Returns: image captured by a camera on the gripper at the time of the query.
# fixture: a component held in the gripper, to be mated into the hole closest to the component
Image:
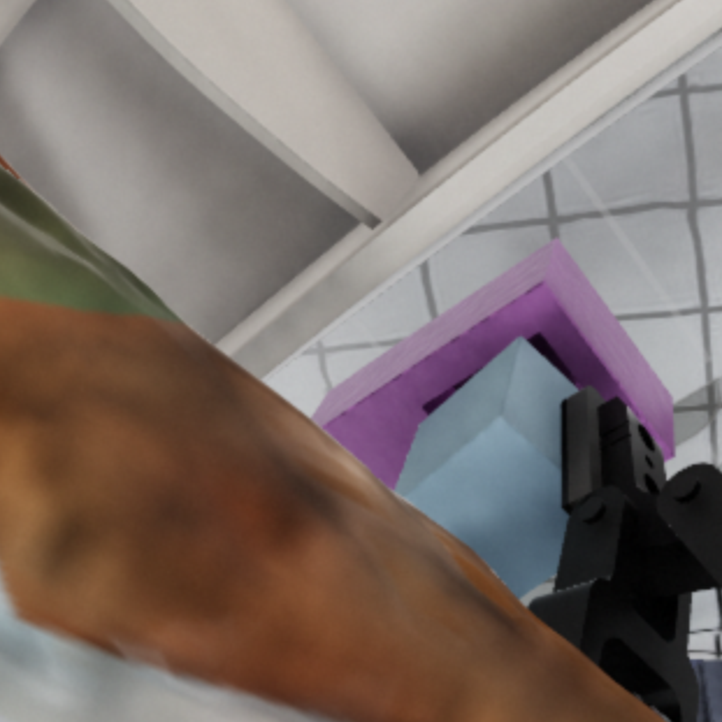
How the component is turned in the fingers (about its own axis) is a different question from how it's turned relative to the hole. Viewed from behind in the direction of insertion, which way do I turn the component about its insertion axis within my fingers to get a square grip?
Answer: Clockwise
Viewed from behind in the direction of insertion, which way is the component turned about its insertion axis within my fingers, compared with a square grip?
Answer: Anticlockwise
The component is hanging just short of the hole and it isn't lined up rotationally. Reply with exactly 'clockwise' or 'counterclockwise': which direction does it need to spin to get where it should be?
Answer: clockwise
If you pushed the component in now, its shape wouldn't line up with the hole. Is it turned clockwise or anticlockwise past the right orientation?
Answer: It's turned anticlockwise past it.
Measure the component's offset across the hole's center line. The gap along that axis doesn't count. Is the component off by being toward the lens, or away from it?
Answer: Toward the lens, 4.1 mm.
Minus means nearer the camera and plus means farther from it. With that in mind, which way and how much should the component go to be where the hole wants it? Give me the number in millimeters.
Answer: +4.1 mm
